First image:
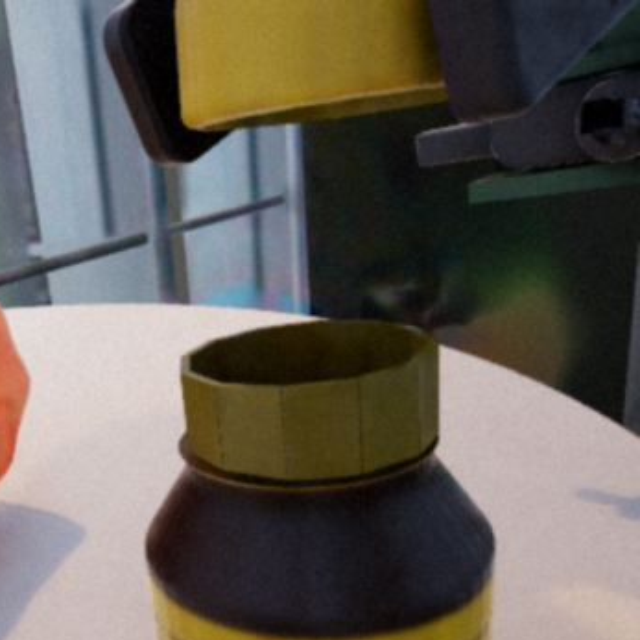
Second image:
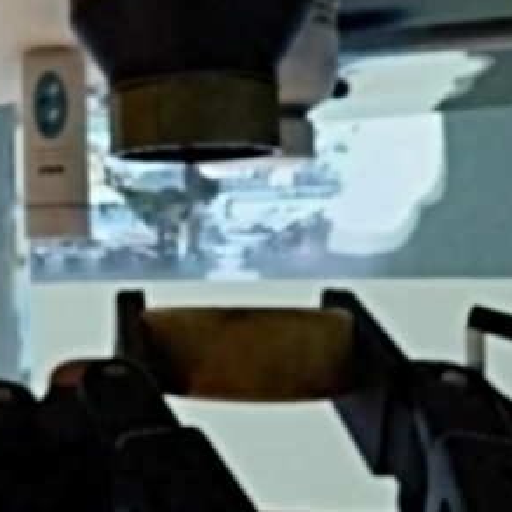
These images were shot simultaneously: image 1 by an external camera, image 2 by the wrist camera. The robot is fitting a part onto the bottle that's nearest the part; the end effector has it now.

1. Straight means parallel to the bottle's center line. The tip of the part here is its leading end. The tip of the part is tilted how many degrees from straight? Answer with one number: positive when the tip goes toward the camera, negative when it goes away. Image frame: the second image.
-4°

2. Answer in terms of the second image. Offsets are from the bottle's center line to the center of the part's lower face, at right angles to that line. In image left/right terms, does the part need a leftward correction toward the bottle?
Yes

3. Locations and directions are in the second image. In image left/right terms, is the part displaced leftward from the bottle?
No
